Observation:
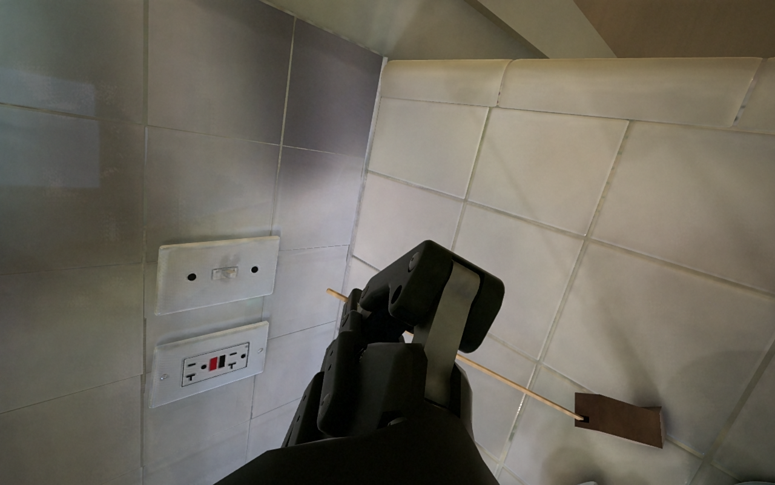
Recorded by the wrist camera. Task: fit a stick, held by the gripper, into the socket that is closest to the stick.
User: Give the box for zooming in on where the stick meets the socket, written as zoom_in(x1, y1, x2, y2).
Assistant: zoom_in(530, 340, 630, 440)
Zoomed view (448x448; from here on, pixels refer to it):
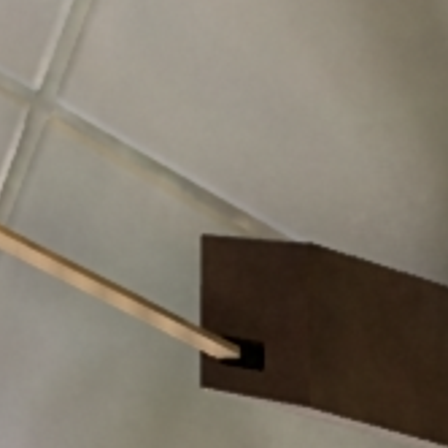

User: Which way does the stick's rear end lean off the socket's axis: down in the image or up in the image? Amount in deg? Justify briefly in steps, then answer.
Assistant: Leading end at (228, 352)
30 mm back along its center line: (62, 268)
If it were straight, that would be at (61, 304)
The difference has a component of 36.0 px up in the image
At about 7.86 px/mm, that's 36.0 / 7.86 = 4.6 mm
Its rear end leans asin(4.6 / 30) = 9° that way, so its leading end points down in the image
Answer: up, 9°

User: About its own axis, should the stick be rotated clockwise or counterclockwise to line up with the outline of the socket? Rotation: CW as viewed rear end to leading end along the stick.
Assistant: clockwise

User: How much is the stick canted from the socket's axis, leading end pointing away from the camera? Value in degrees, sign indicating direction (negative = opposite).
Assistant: -2

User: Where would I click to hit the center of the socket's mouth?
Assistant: (241, 352)

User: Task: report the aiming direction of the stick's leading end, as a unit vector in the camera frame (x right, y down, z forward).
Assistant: [0.86, 0.48, 0.18]

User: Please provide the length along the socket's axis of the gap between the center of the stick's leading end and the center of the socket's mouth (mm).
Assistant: 2.5 mm

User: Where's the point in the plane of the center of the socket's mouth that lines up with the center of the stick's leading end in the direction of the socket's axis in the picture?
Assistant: (241, 356)
